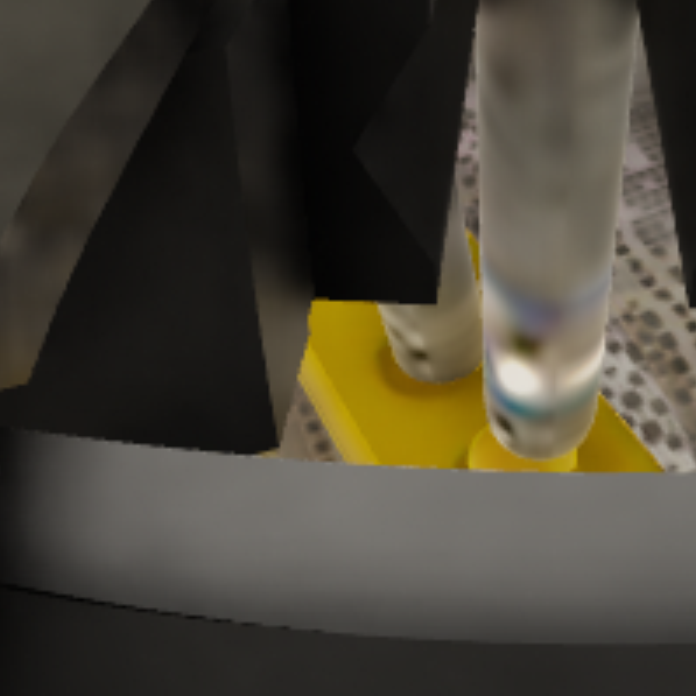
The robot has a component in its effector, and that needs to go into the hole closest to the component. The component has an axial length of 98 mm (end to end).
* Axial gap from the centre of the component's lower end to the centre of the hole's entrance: 1.17 cm
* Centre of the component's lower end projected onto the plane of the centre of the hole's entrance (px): [544, 470]
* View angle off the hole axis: 33°
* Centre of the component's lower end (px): [539, 428]
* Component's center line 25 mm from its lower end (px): [544, 320]

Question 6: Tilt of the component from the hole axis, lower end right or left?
Left
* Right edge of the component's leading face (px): [584, 425]

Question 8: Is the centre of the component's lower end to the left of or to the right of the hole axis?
Right

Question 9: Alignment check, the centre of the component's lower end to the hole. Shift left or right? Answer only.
Left
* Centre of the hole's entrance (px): [522, 456]

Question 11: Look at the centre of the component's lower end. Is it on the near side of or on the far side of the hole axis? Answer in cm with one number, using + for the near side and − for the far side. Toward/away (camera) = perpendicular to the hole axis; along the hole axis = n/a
0.30

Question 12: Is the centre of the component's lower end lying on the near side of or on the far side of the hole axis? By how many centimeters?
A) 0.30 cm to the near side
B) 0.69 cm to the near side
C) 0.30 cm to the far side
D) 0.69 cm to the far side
A
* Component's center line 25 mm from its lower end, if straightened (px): [527, 321]
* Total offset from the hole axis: 0.43 cm
